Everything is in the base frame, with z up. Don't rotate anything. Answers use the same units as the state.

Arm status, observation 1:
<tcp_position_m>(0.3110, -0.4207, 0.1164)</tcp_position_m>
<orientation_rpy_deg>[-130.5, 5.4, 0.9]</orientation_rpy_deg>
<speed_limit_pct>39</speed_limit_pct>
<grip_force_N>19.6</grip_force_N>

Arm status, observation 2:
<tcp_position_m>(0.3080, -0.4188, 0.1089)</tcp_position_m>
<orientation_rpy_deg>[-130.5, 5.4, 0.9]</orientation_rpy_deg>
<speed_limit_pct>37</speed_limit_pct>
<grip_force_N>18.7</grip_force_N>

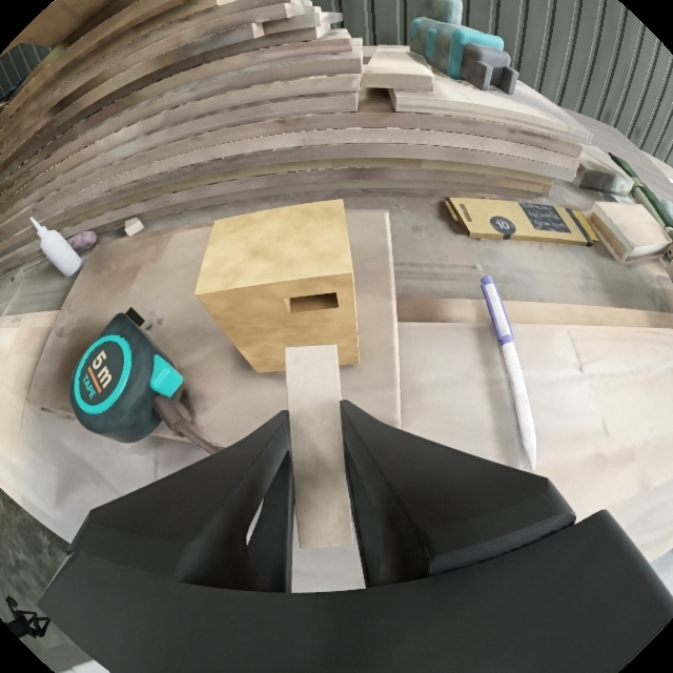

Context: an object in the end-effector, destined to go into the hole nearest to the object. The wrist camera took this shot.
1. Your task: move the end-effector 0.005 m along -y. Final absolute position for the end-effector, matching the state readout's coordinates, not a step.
(0.3080, -0.4238, 0.1089)
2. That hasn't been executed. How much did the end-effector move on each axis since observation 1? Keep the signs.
(-0.0030, 0.0019, -0.0075)
